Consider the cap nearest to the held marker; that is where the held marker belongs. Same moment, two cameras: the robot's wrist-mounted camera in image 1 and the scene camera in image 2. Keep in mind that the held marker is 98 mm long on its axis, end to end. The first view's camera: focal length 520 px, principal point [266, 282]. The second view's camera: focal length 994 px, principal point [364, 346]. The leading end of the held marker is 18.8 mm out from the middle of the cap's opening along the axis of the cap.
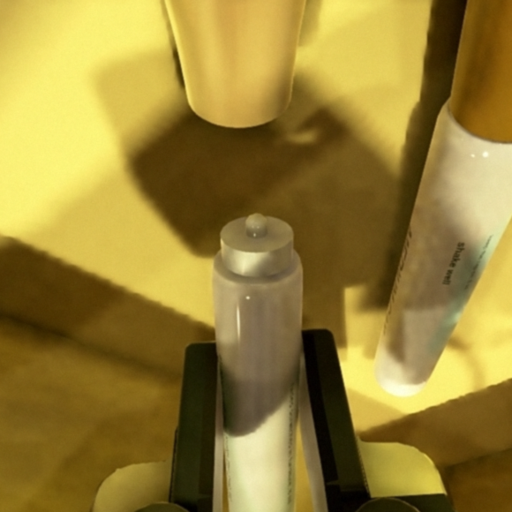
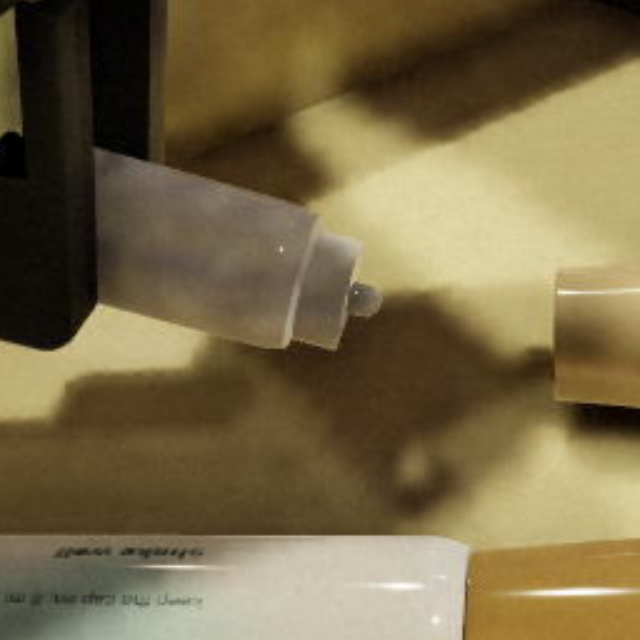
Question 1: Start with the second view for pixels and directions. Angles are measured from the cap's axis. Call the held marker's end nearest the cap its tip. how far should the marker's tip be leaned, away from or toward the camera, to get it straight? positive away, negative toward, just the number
-12°
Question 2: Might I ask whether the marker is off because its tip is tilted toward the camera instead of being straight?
No
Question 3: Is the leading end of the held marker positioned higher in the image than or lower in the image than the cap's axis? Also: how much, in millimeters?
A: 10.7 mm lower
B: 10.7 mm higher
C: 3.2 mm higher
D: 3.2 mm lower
C
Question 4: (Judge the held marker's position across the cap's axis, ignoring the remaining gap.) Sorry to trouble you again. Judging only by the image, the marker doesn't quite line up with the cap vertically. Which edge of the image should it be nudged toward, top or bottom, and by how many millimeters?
Bottom, 3.2 mm
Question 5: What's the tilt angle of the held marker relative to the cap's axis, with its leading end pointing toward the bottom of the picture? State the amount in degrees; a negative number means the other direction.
+15
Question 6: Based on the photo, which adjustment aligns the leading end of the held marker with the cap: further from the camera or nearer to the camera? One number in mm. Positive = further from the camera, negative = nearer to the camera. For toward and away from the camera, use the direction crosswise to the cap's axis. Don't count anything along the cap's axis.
+4.8
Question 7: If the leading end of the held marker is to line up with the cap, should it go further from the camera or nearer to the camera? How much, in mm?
further, 4.8 mm
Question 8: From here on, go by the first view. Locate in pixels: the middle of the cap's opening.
[239, 95]
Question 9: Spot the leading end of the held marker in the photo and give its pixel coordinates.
[256, 214]
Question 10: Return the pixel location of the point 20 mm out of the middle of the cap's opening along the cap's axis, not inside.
[243, 196]
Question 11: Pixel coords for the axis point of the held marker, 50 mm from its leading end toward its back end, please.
[260, 415]
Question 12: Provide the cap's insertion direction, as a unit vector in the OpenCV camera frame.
[0.01, -0.58, -0.82]
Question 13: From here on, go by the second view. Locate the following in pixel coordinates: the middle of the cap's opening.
[556, 334]
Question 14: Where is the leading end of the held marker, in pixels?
[380, 304]
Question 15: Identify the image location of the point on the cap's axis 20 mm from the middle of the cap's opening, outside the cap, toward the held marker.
[379, 333]
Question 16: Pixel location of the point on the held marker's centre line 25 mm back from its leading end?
[163, 245]
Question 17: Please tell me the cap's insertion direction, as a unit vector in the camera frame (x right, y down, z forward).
[0.97, 0.01, -0.24]
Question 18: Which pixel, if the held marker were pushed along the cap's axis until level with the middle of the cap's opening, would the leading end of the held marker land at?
[554, 304]
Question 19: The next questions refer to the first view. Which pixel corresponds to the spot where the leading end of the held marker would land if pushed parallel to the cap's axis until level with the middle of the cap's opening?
[255, 119]
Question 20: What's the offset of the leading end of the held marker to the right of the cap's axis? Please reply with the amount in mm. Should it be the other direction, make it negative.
+2.1
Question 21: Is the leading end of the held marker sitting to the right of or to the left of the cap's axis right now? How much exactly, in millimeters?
right, 2.1 mm
